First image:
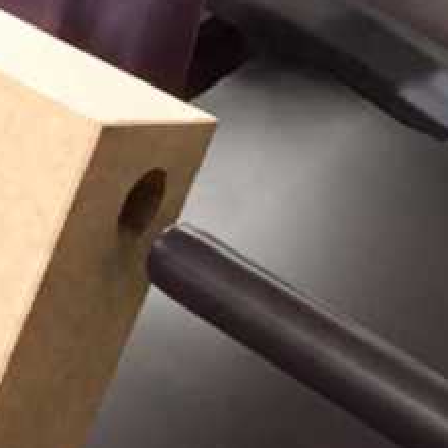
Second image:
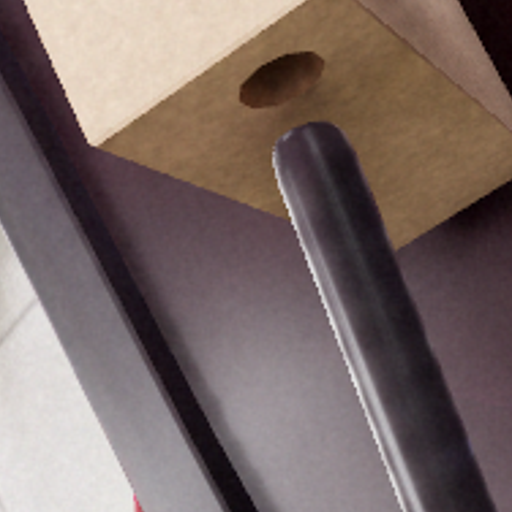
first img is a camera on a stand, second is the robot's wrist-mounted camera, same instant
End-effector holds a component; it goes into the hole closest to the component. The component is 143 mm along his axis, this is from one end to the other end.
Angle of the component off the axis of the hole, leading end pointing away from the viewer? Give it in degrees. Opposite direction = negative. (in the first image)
+5
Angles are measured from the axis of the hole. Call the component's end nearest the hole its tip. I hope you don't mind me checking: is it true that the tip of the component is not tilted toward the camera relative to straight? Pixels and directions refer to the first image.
Yes
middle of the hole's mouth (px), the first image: (141, 205)
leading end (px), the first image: (164, 250)
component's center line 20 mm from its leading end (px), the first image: (301, 336)
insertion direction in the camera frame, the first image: [-0.79, -0.46, 0.40]
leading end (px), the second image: (305, 136)
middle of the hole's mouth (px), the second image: (282, 80)
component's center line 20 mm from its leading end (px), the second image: (370, 305)
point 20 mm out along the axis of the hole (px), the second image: (362, 240)
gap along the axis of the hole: 5.4 mm
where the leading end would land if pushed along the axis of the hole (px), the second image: (284, 95)
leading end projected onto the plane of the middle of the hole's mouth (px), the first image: (126, 229)
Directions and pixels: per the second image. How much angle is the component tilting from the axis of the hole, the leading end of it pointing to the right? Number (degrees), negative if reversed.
+5
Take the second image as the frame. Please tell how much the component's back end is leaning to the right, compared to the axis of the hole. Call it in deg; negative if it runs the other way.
-5
